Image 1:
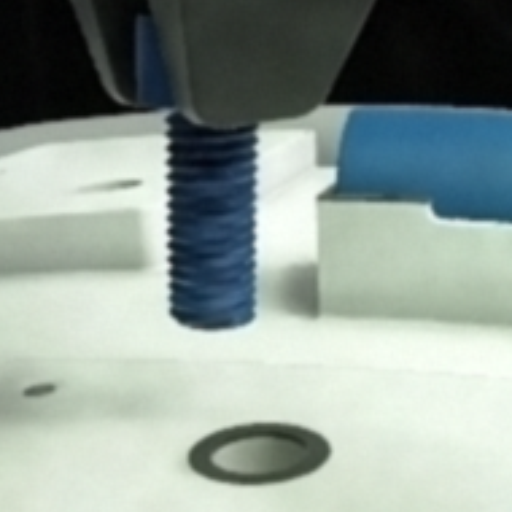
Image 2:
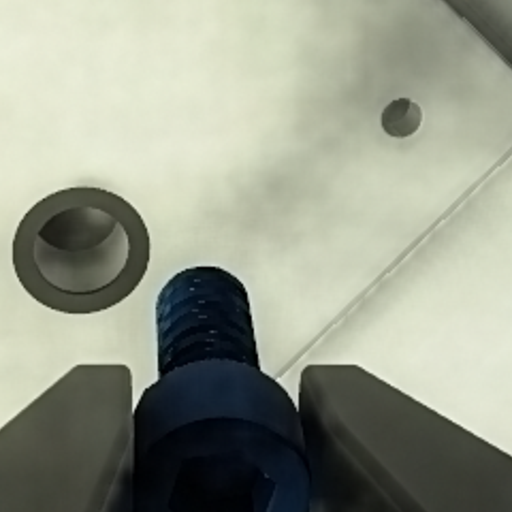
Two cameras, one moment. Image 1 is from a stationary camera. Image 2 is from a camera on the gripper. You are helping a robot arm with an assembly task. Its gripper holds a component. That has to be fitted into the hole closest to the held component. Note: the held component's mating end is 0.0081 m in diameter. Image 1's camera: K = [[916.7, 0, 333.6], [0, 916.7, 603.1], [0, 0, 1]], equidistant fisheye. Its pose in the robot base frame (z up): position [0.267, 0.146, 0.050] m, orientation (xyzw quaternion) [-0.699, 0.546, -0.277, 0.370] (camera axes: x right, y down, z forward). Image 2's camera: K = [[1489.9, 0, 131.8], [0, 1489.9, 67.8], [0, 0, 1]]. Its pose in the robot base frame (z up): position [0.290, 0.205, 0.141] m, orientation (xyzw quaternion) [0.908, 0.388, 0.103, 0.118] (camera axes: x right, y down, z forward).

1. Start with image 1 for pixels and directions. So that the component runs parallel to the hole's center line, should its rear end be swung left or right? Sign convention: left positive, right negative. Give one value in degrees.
3

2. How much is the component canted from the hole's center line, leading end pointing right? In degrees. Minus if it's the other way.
-3

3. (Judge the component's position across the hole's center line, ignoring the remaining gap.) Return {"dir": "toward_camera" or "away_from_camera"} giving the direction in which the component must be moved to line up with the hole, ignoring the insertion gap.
{"dir": "toward_camera"}

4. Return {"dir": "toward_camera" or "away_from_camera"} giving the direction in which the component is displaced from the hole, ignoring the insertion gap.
{"dir": "away_from_camera"}

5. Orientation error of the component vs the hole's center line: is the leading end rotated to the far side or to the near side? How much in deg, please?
far side, 5°

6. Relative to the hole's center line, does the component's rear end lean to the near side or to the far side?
near side
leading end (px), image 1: [212, 315]
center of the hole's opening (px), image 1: [259, 451]
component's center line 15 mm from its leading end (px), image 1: [211, 159]
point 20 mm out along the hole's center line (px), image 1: [247, 230]
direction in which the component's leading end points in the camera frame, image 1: [-0.05, 0.78, 0.63]
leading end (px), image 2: [202, 305]
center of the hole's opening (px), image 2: [81, 251]
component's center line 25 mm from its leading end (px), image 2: [218, 469]
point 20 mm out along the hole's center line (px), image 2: [97, 355]
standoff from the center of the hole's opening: 0.0102 m
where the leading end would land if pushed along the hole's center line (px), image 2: [187, 256]
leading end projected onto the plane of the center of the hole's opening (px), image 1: [219, 414]
